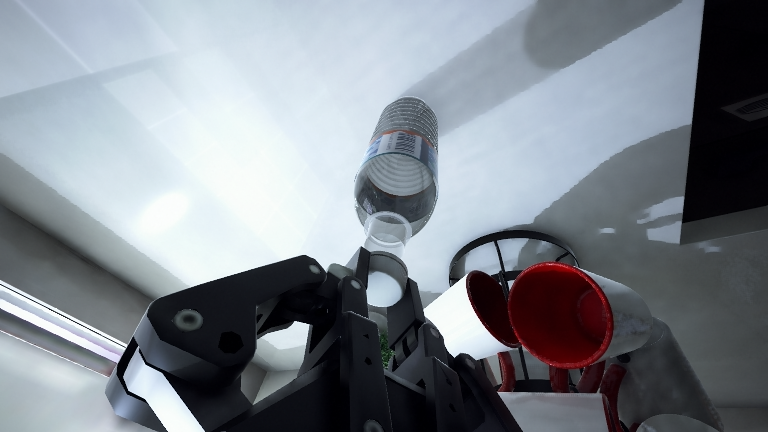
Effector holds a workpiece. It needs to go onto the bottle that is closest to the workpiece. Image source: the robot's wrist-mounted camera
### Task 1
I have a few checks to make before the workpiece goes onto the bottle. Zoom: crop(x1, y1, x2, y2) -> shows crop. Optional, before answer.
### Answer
crop(300, 180, 450, 330)
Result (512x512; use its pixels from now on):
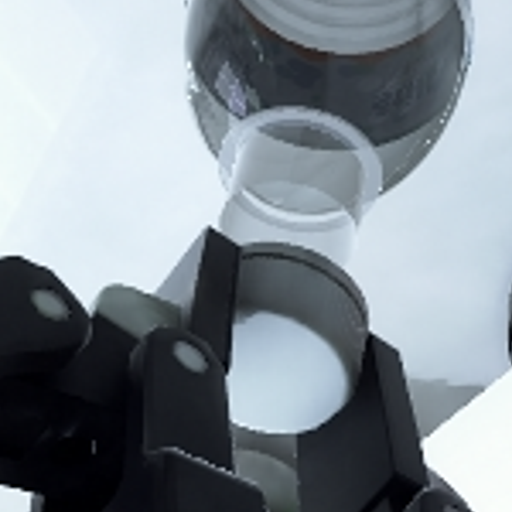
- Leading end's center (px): (281, 310)
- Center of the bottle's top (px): (299, 176)
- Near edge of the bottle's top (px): (311, 113)
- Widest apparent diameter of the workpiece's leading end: 176 px
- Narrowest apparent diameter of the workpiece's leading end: 127 px
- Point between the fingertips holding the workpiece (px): (269, 329)
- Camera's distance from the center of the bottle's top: 18.5 cm
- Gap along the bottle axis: 29.1 mm
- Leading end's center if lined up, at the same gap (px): (275, 293)
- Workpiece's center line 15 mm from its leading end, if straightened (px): (267, 383)
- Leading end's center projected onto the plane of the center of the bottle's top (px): (303, 193)

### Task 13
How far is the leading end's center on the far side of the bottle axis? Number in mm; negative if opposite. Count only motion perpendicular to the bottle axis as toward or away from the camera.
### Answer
4.1

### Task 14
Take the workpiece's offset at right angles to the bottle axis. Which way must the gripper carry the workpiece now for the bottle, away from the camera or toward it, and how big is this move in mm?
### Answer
Toward the camera, 4.1 mm.

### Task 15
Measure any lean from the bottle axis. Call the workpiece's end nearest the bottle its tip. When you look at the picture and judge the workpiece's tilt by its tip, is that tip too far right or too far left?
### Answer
The tip is too far right.

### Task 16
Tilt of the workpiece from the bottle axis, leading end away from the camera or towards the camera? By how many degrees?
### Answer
Away, 7 deg

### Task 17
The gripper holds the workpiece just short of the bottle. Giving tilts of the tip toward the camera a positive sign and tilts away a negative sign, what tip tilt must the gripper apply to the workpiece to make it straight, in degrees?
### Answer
+7°

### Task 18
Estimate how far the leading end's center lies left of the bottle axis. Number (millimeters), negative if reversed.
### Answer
-1.5

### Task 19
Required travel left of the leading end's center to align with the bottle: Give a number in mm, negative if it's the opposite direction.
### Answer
1.5
